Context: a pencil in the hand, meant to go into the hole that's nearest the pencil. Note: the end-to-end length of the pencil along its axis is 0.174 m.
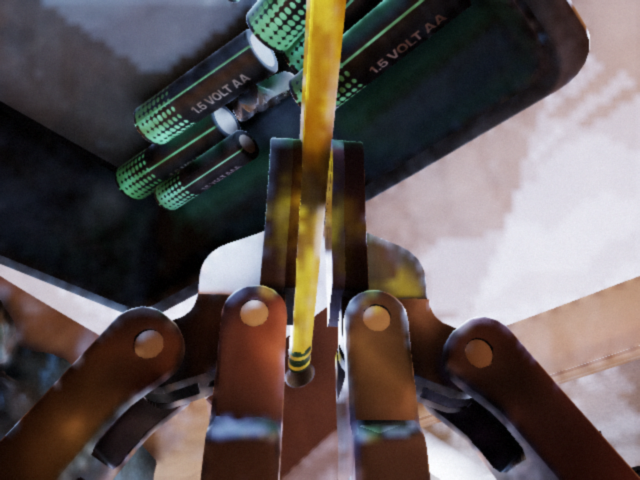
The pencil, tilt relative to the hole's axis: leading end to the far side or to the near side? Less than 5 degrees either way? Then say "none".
none
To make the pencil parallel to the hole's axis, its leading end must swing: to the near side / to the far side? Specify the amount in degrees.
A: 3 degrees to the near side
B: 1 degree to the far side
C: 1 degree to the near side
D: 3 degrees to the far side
A
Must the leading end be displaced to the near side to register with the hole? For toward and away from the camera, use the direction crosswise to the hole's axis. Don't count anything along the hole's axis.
no
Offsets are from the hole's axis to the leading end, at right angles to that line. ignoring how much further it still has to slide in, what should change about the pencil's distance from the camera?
make it farther
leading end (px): (299, 365)
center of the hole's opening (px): (299, 374)
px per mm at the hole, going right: 2.8
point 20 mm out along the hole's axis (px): (301, 342)
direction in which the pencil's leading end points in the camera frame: [-0.06, 0.66, 0.75]
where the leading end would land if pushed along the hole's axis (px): (299, 379)
